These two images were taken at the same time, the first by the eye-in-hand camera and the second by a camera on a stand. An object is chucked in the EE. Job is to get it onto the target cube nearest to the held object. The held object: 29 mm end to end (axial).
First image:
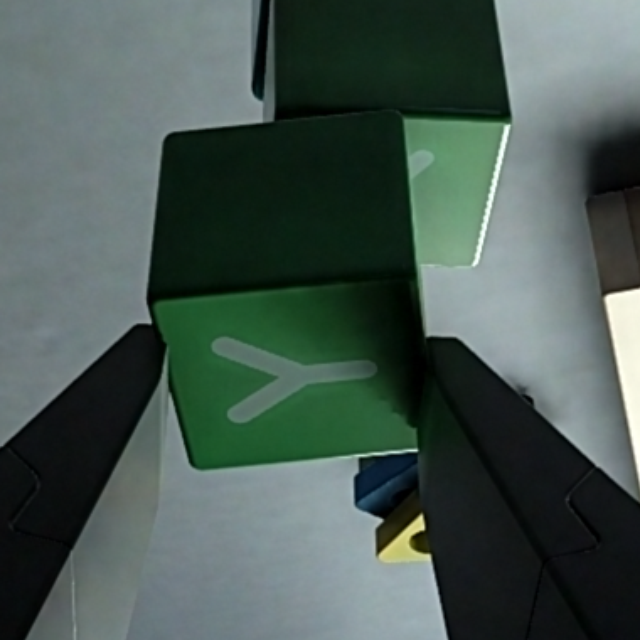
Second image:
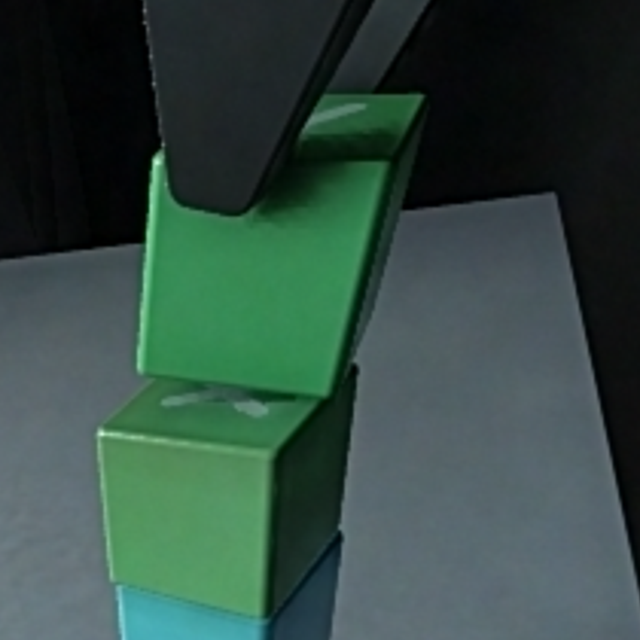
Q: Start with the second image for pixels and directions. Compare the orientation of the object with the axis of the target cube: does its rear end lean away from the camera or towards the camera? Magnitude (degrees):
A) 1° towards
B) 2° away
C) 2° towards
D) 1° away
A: C

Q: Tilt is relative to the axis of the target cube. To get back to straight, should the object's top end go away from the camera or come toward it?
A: Away

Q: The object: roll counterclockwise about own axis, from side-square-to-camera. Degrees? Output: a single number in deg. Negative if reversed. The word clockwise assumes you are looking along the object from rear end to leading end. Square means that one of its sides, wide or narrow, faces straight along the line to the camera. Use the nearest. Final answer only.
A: -9

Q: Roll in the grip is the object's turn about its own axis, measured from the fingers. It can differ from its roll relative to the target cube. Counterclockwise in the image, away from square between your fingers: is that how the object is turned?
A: Yes

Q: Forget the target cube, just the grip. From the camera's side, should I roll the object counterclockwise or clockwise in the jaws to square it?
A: clockwise

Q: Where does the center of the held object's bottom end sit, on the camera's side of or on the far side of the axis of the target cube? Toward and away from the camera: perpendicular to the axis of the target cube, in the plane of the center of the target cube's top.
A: Far side

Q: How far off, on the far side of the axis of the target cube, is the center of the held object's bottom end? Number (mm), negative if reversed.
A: 10.2

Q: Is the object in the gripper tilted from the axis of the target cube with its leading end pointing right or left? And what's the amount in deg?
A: 7° left

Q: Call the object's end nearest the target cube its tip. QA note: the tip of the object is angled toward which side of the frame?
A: Left

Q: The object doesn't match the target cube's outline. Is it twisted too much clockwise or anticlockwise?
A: anticlockwise

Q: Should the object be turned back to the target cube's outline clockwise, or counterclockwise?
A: clockwise
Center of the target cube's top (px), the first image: [383, 194]
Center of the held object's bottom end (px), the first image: [297, 209]
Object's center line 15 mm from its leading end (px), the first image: [297, 291]
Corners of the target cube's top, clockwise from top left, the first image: [273, 107], [517, 117], [480, 272], [261, 266]
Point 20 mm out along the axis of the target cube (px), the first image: [392, 318]
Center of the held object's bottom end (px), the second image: [255, 346]
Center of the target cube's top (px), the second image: [225, 394]
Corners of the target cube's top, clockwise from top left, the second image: [90, 429], [183, 347], [364, 358], [279, 454]
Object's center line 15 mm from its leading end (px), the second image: [273, 241]
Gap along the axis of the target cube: 2.6 mm
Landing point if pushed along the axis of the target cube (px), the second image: [254, 362]
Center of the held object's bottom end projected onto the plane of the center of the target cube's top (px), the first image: [297, 194]

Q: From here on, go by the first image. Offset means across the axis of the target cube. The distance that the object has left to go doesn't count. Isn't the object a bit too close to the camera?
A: Yes

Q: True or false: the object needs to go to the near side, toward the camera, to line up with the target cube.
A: False
